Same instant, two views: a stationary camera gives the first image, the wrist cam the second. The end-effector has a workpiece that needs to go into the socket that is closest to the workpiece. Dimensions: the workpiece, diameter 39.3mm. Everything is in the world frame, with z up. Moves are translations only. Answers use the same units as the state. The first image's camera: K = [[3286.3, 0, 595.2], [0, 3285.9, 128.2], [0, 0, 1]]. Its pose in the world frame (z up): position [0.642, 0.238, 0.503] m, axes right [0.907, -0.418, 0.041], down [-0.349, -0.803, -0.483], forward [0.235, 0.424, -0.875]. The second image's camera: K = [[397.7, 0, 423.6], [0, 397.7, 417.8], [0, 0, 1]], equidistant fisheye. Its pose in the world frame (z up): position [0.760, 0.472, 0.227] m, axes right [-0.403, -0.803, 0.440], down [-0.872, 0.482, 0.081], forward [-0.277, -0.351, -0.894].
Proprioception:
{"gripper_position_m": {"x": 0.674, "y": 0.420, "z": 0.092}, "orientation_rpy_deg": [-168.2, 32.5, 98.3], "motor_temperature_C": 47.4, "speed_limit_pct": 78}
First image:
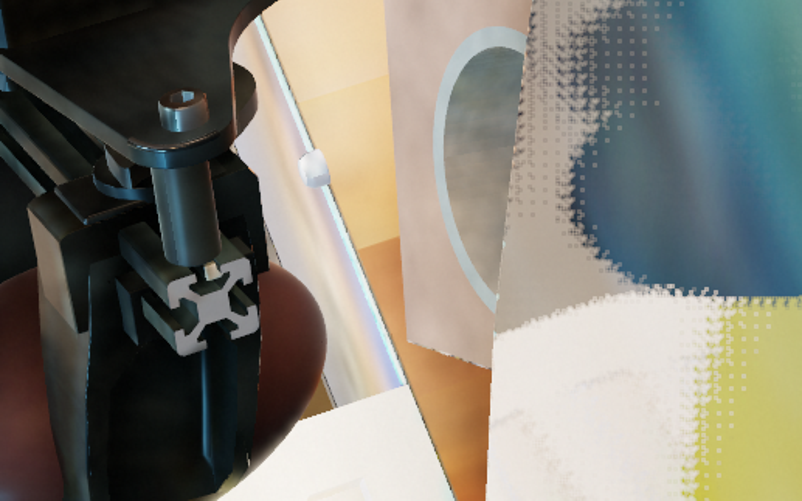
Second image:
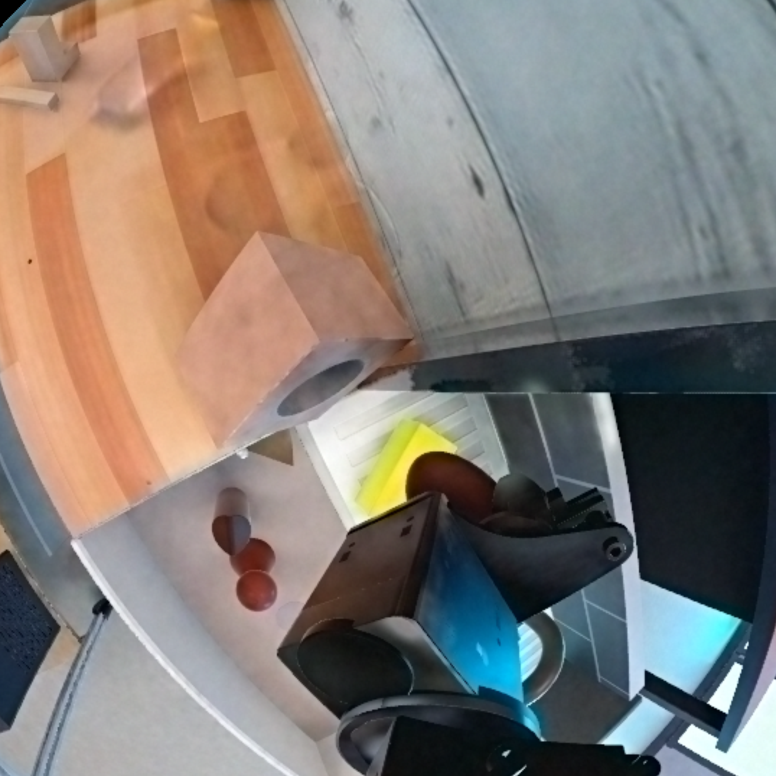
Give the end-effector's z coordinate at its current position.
0.092

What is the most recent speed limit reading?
78%
